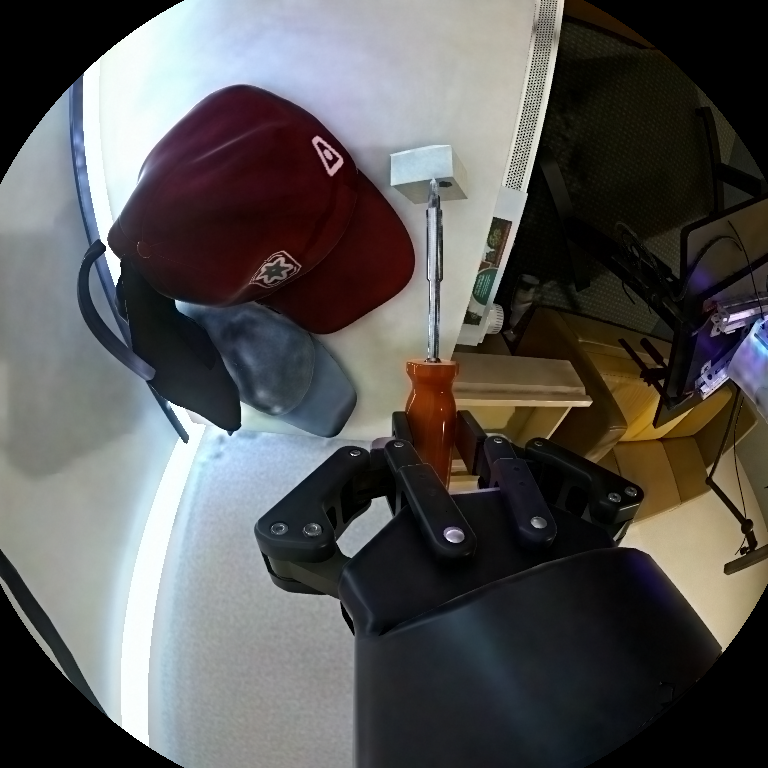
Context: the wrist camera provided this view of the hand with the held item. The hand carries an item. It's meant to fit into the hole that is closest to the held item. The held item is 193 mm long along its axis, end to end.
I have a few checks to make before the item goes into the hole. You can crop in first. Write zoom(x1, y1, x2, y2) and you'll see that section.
zoom(380, 120, 480, 220)
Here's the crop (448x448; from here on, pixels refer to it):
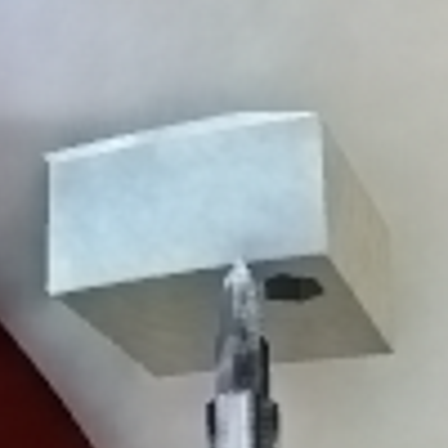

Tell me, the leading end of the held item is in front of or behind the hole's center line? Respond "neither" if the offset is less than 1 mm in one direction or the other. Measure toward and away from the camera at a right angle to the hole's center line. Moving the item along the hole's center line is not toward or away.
In front

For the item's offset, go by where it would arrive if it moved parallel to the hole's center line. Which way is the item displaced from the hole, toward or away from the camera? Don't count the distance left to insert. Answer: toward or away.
toward

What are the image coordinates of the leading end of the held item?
(239, 259)

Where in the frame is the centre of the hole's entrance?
(289, 288)

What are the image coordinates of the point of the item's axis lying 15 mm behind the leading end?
(242, 359)

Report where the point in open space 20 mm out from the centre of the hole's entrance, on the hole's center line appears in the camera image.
(292, 411)

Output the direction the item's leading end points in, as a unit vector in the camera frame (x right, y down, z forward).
[0.01, -0.98, -0.21]

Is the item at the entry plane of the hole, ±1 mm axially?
No

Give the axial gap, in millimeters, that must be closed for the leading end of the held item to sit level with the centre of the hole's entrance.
6 mm

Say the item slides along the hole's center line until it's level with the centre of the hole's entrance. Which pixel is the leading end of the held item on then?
(238, 222)
